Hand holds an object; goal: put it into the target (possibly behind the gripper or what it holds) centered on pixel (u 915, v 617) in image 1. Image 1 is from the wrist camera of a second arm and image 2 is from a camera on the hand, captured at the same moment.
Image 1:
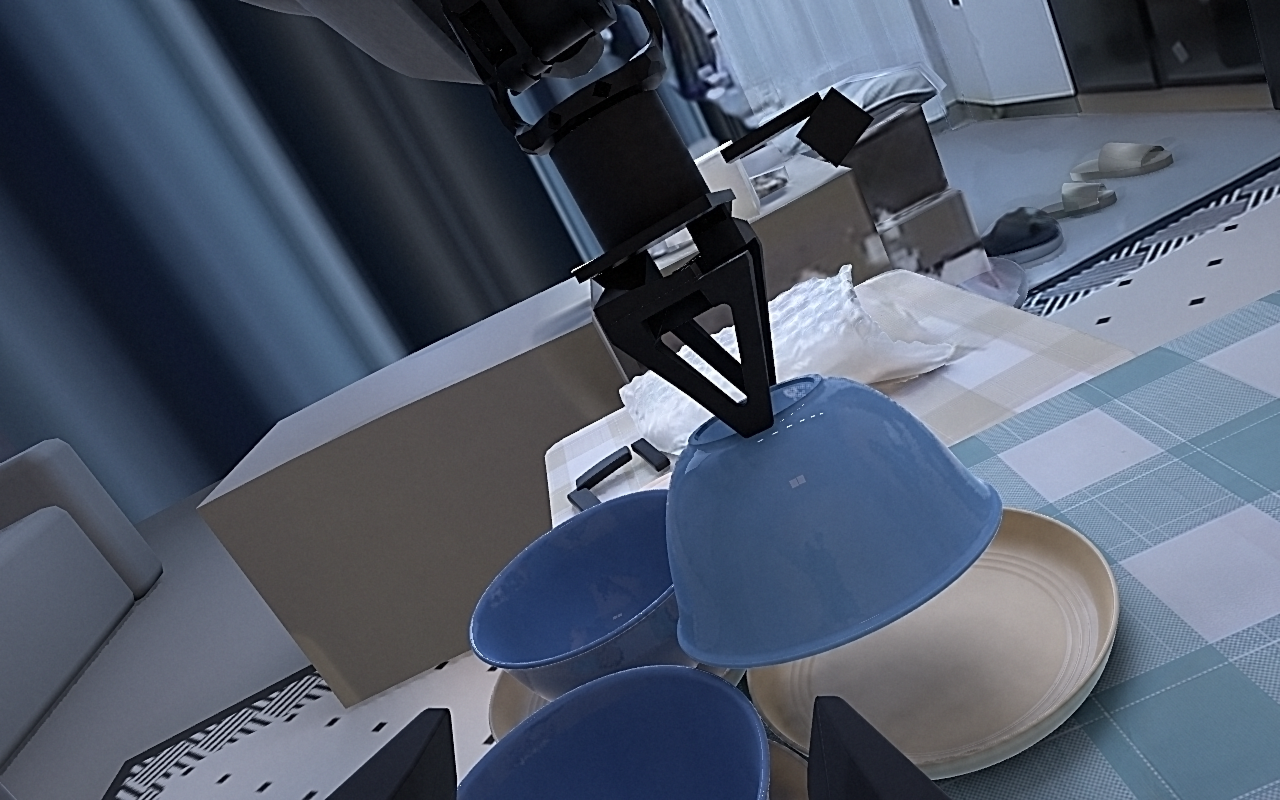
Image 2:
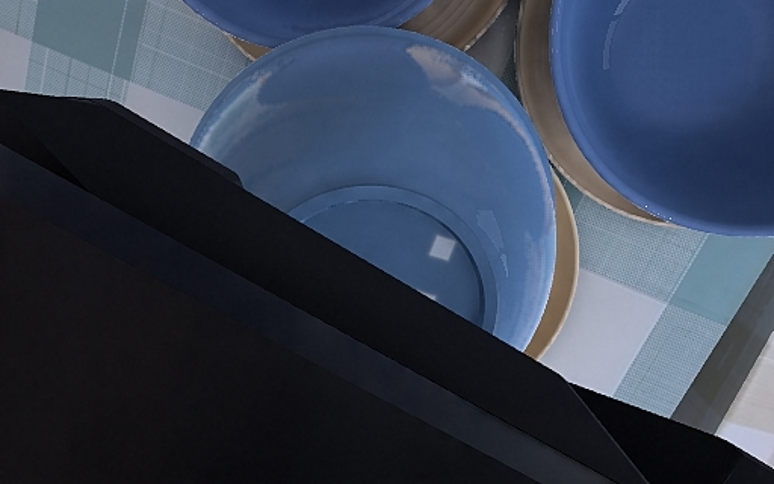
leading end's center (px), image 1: (832, 563)
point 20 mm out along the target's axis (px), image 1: (902, 588)
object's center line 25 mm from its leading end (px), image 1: (810, 520)
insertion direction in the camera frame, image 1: [0.44, 0.84, 0.32]
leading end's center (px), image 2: (369, 230)
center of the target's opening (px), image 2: (407, 264)
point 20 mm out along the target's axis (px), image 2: (403, 274)
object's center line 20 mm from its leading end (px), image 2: (369, 242)
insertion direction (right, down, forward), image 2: [0.15, -0.23, 0.96]
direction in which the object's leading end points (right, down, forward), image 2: [-0.04, -0.28, 0.96]
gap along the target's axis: 67.0 mm
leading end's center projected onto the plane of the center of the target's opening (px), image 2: (389, 207)
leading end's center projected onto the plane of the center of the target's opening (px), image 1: (880, 664)
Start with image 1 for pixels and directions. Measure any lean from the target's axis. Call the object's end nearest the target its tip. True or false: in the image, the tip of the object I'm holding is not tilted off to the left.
True
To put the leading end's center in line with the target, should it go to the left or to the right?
right
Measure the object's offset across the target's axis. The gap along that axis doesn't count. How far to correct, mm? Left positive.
-27.1 mm
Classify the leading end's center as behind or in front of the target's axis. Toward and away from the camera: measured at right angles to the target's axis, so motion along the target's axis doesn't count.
in front
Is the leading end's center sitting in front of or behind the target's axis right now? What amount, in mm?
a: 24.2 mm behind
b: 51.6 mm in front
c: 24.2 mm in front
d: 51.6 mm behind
c
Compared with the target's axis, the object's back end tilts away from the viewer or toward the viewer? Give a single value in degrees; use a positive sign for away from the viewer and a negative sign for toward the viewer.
11
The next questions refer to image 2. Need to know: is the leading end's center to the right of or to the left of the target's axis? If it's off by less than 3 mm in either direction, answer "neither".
left
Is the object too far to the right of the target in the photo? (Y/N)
N
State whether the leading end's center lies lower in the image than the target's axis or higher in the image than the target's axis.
higher
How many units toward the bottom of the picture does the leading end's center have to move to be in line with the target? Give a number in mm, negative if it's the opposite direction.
34.7
